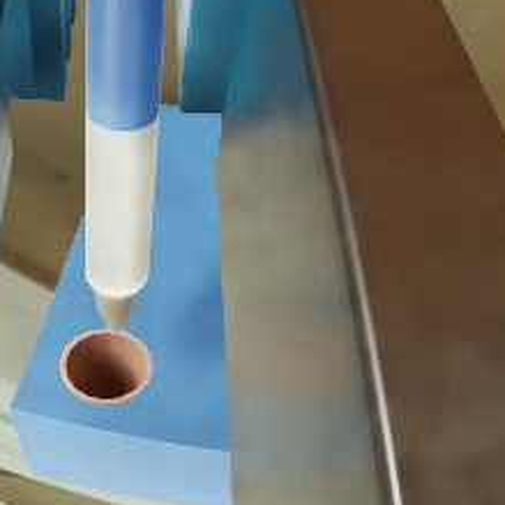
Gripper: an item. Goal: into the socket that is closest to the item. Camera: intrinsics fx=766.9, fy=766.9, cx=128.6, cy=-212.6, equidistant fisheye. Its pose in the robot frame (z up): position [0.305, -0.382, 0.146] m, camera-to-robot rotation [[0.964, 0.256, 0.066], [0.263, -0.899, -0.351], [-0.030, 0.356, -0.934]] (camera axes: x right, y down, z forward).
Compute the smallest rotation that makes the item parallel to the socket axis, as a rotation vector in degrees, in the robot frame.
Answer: [8, 2, 2]
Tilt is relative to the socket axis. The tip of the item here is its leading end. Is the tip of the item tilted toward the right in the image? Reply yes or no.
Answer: no
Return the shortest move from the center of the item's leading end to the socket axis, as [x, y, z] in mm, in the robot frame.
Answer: [-1.8, -0.5, 0.2]
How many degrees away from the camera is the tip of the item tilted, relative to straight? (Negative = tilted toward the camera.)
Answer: -8°
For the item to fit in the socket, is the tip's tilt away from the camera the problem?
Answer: No
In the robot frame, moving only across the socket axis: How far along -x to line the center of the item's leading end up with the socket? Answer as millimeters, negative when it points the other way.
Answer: 2
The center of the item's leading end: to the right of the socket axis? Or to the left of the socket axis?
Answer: Right
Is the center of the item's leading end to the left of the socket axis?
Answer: No
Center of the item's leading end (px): (114, 332)
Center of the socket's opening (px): (106, 365)
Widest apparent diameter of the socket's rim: 83 px
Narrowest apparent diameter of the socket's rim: 66 px
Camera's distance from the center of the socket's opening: 15.7 cm
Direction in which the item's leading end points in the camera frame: [-0.03, 0.97, 0.22]
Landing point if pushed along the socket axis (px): (116, 364)
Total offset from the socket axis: 2 mm
